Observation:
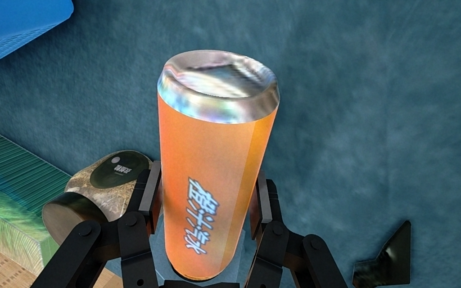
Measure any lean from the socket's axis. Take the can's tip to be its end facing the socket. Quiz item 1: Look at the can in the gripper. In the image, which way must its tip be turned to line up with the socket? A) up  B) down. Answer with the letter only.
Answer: A
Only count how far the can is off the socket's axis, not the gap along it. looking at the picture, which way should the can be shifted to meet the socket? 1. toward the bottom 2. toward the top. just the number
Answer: 2
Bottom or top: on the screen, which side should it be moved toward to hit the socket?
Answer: top
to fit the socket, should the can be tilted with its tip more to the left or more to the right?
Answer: right
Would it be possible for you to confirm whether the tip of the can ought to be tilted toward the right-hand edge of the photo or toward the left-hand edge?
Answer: It ought to be tilted toward the right-hand edge.
